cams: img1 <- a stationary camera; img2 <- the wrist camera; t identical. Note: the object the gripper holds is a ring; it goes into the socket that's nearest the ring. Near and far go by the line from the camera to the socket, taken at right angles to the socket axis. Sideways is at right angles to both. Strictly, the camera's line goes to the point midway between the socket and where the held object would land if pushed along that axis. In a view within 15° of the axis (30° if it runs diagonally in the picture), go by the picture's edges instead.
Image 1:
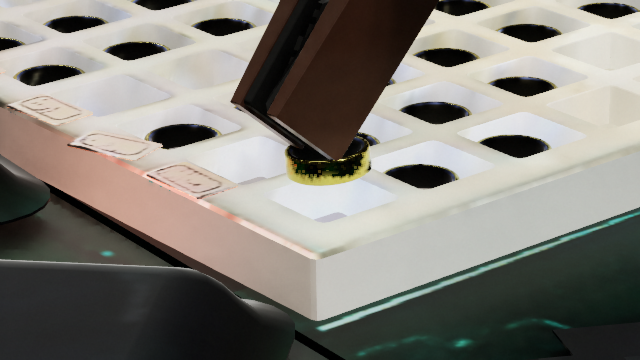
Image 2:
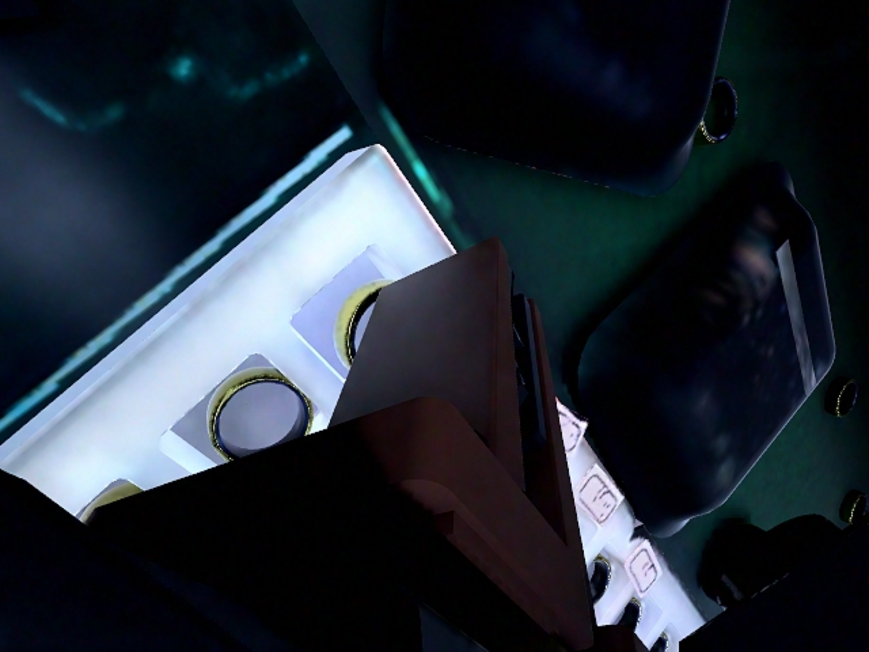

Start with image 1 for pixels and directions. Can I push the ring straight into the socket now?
Not yet. Swing the ring's back end 4 degrees right and 2 degrees closer to the camera, pivoting on its leading end. Then slide it straight in.
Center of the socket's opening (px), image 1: (330, 196)
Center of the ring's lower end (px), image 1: (329, 171)
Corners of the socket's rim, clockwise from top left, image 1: (260, 194), (337, 170), (401, 197), (323, 223)
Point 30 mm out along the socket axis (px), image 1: (329, 93)
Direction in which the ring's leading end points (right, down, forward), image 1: [0.09, 0.94, 0.33]
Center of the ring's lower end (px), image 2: (381, 329)
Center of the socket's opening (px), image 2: (368, 322)
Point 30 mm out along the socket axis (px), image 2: (427, 354)
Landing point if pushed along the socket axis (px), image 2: (369, 323)
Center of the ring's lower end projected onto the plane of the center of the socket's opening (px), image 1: (329, 195)
